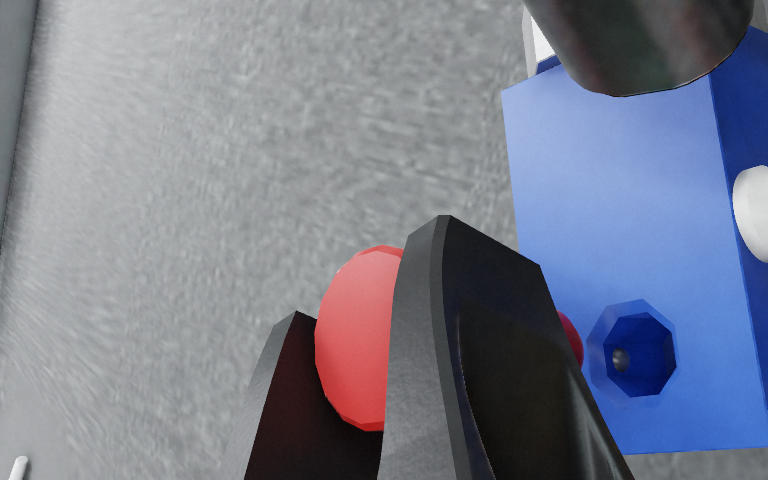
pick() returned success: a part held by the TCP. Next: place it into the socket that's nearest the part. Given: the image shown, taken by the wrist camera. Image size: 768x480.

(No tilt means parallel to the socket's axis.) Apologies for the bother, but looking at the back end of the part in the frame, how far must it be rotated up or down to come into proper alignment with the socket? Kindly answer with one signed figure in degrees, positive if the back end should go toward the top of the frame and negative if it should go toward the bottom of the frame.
-3°
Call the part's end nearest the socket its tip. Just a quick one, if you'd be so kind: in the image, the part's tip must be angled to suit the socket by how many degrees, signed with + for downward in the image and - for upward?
-3°
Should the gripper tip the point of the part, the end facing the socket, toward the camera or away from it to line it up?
Toward the camera
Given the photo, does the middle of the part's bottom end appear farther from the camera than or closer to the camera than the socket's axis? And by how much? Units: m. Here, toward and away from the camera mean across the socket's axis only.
closer, 0.010 m
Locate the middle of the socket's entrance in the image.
[631, 354]
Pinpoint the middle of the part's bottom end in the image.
[555, 354]
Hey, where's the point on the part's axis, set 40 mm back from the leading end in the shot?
[389, 338]
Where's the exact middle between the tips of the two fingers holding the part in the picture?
[400, 299]
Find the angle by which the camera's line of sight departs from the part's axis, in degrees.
36°
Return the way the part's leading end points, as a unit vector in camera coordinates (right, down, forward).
[0.73, 0.14, 0.67]
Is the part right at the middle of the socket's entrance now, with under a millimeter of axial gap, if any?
no
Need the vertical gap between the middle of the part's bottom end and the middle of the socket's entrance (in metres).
0.036 m
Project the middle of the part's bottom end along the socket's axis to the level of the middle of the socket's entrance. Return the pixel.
[672, 354]
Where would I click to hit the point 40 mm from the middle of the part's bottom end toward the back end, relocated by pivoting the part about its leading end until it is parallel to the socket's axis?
[376, 354]
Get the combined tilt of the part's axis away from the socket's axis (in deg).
5°
